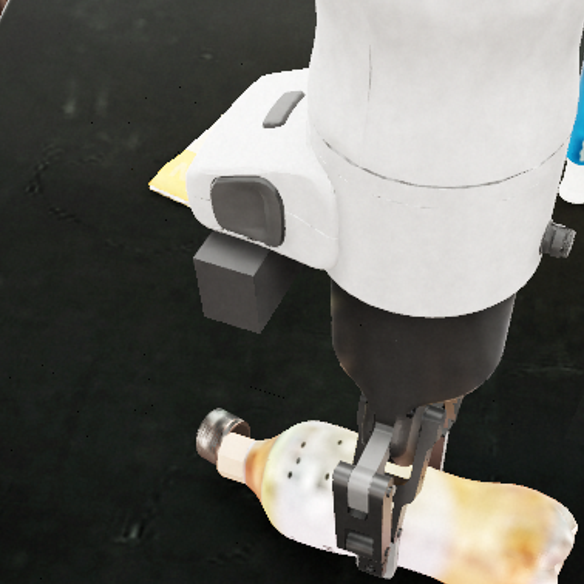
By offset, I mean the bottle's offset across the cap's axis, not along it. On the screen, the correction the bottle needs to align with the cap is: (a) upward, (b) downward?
(a) upward
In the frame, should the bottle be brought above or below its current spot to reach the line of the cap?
Above
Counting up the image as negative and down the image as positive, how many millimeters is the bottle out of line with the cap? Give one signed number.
+7 mm
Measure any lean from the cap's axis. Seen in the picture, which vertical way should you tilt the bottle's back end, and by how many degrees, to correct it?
Down, 10°
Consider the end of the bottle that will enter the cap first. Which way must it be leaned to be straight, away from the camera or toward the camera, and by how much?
Away from the camera, 6°
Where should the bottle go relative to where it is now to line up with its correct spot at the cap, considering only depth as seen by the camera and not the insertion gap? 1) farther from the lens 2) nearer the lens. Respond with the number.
1
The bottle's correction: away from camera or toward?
Away from the camera.
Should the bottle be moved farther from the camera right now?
Yes
